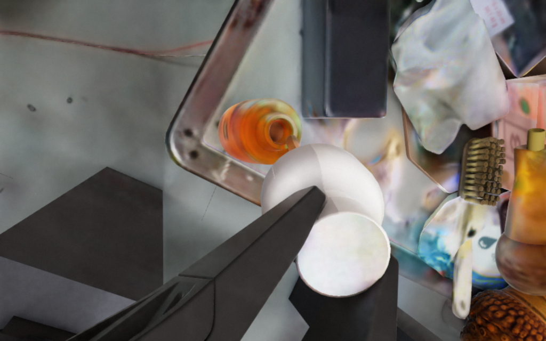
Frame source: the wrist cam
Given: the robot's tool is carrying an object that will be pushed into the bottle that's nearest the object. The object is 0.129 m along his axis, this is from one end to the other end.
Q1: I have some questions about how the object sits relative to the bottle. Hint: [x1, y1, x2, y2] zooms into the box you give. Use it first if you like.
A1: [240, 90, 340, 190]
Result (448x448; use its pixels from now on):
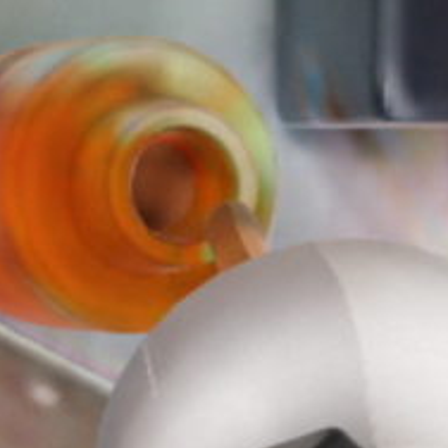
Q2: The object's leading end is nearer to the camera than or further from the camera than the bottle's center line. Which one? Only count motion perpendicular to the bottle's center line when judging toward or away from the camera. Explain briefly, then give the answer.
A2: Leading end at [230, 225], bottle at [185, 186]
Gap along the axis ≈ 7.0 mm
Pushed straight in, it lands at [212, 224]
Its miss has a component of 28.9 px further from the camera
Scale that way ≈ 7.39 px/mm
Offset = 28.9 / 7.39 = 3.9 mm
Answer: further
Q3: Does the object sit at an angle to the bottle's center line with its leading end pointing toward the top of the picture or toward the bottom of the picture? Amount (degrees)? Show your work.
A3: Leading end at [230, 225]
50 mm back along its center line: [278, 324]
If it were straight, that would be at [398, 237]
The difference has a component of 90.8 px toward the bottom of the picture
At about 10.34 px/mm, that's 90.8 / 10.34 = 8.8 mm
Its back end leans asin(8.8 / 50) = 10° that way, so its leading end points toward the top of the picture
Answer: up, 10°
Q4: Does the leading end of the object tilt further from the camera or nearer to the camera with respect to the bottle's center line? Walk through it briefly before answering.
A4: Leading end at [230, 225]
50 mm back along its center line: [278, 324]
If it were straight, that would be at [398, 237]
The difference has a component of 107.9 px nearer to the camera
At about 9.58 px/mm, that's 107.9 / 9.58 = 11.3 mm
Its back end leans asin(11.3 / 50) = 13° that way, so its leading end points further from the camera
Answer: further
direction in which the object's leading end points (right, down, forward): [-0.05, -0.27, 0.96]
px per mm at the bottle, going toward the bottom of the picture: 7.8
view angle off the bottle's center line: 18°
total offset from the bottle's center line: 6.2 mm
